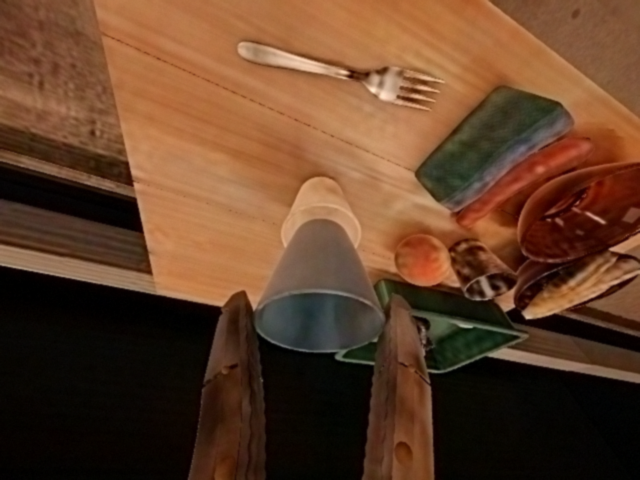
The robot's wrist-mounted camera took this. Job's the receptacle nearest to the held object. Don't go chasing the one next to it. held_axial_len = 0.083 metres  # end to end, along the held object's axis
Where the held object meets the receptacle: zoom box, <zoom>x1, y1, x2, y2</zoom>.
<zoom>210, 110, 500, 400</zoom>
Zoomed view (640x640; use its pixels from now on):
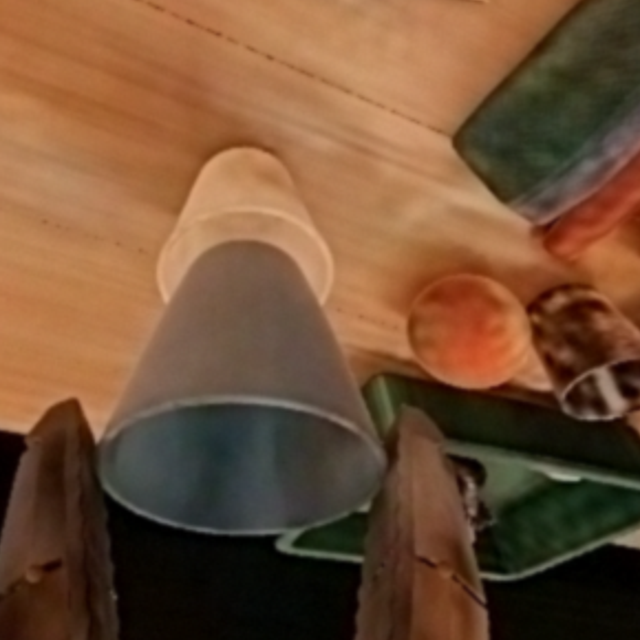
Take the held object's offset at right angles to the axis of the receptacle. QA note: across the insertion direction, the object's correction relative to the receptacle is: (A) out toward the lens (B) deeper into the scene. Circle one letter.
B
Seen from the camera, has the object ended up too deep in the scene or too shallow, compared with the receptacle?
Too shallow
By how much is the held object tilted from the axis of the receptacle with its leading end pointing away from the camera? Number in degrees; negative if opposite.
0
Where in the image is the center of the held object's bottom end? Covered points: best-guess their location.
(245, 284)
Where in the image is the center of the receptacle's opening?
(245, 282)
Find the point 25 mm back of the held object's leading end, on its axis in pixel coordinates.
(243, 329)
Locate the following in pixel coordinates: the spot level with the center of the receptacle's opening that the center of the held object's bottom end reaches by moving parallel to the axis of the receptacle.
(244, 237)
